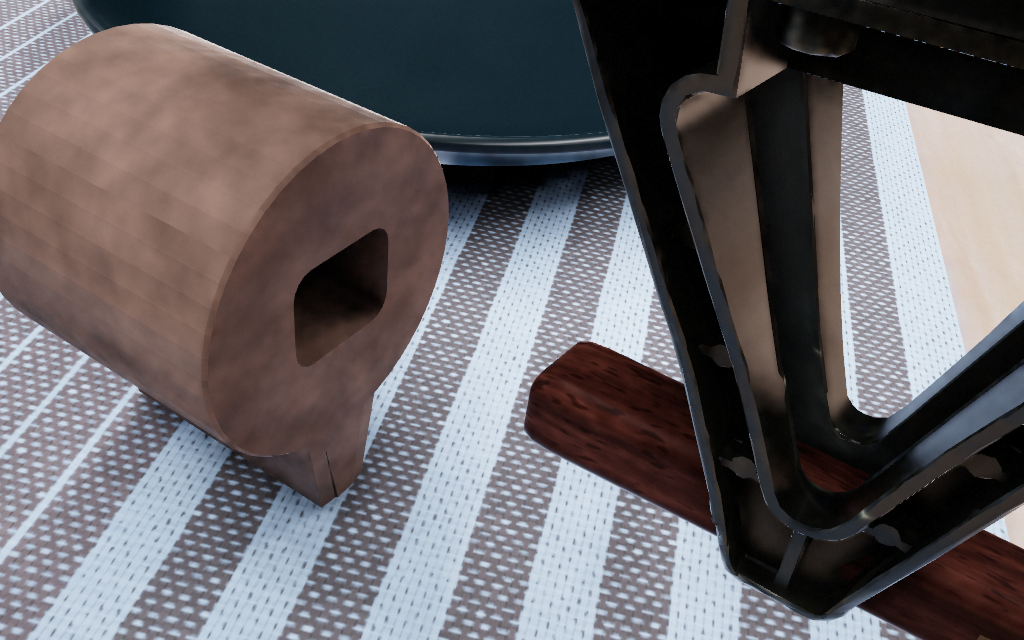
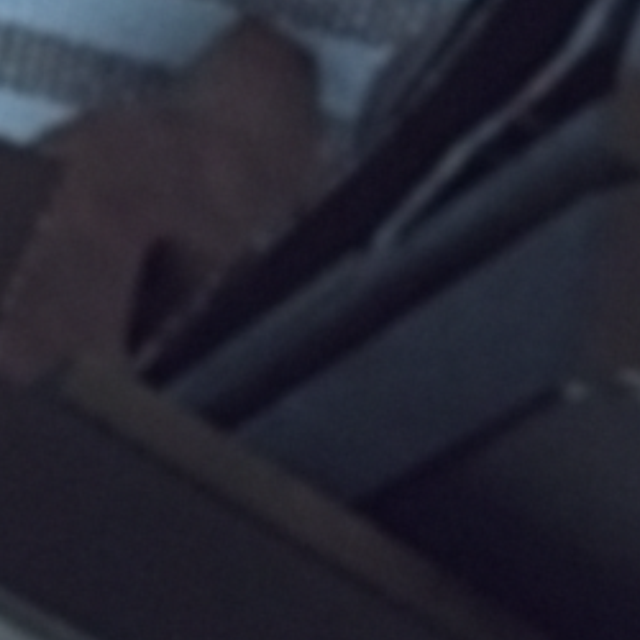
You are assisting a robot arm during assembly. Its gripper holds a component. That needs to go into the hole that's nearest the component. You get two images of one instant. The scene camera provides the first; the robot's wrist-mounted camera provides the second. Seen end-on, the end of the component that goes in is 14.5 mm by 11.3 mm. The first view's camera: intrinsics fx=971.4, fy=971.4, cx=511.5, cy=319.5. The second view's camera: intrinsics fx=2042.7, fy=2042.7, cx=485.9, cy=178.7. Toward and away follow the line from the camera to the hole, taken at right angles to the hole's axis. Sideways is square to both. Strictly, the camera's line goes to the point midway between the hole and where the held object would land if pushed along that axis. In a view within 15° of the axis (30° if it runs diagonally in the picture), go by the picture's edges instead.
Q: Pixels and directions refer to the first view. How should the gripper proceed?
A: Roll the component 7° anticlockwise, as seen from its tail end. Shift the component 2.5 mm toward the bottom of the picture. Then guide it straight in.
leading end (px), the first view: (549, 384)
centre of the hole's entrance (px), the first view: (343, 297)
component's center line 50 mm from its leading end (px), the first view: (924, 571)
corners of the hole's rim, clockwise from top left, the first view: (292, 282), (389, 219), (386, 309), (296, 376)
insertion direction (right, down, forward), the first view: [-0.83, -0.41, 0.37]
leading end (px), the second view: (414, 156)
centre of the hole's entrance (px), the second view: (223, 338)
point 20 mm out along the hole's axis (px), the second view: (349, 240)
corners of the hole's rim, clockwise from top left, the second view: (150, 222), (321, 315), (298, 456), (116, 364)
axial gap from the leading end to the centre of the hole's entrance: 33.3 mm
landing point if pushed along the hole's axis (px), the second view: (196, 330)
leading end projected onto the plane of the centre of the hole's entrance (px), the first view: (356, 284)
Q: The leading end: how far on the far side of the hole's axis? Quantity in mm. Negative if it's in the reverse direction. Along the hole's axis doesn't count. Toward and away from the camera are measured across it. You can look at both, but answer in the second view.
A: -2.1
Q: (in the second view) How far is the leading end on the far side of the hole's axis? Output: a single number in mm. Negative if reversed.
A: -2.1
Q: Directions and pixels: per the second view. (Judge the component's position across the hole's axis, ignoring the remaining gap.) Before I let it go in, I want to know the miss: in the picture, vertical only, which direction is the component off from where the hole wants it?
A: Up
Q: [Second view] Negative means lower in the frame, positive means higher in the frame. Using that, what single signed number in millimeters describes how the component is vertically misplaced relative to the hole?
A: +2.2 mm
